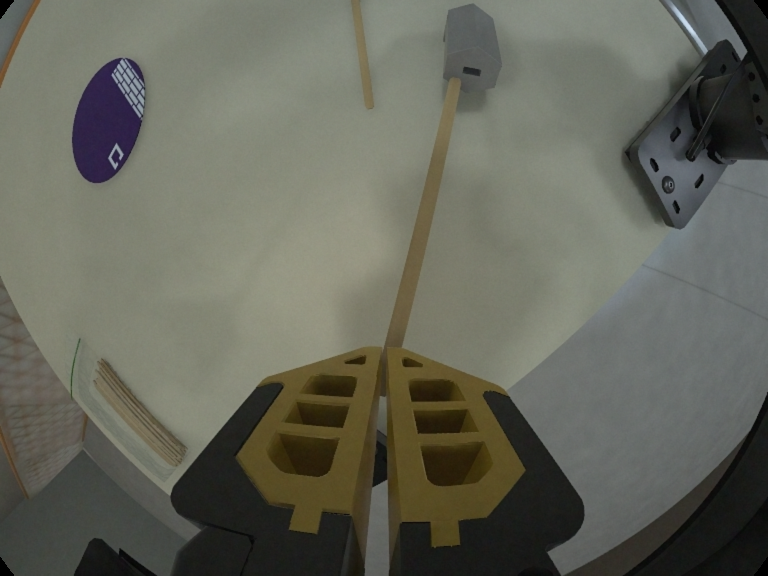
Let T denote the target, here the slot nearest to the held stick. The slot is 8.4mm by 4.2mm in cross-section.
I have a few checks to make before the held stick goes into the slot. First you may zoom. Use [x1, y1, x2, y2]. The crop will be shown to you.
[410, 40, 510, 140]
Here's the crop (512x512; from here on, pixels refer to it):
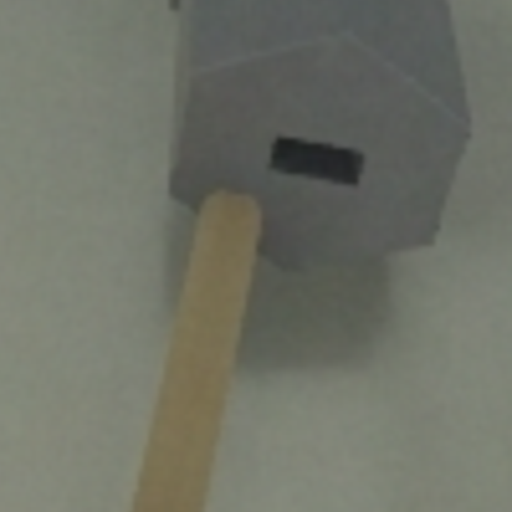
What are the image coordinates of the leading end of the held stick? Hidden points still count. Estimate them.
(235, 199)
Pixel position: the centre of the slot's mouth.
(317, 161)
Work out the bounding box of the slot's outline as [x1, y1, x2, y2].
[267, 135, 366, 186]
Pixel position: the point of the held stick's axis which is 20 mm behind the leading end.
(205, 336)
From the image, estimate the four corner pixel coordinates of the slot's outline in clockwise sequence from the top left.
(275, 135), (366, 153), (357, 186), (267, 169)
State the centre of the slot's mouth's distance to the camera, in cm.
16.3 cm
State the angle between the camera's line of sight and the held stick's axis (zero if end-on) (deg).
39
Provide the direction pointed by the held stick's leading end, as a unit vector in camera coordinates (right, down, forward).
[0.25, -0.95, 0.21]
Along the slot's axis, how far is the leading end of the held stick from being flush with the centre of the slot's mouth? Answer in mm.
2.1 mm
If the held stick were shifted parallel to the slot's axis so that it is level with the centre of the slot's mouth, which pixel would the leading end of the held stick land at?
(235, 186)
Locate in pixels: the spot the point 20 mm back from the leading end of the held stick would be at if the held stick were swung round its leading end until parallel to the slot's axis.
(232, 331)
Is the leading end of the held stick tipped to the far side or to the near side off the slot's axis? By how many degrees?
2 deg to the near side
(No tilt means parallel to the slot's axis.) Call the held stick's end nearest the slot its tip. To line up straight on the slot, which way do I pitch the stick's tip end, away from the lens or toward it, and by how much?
Away from the lens, 2°
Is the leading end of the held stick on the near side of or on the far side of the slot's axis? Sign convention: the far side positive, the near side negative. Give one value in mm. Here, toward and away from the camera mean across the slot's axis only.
3.4
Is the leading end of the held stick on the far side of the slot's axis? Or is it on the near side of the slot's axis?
far side
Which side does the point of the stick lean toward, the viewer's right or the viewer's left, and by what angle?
The viewer's right, 7°
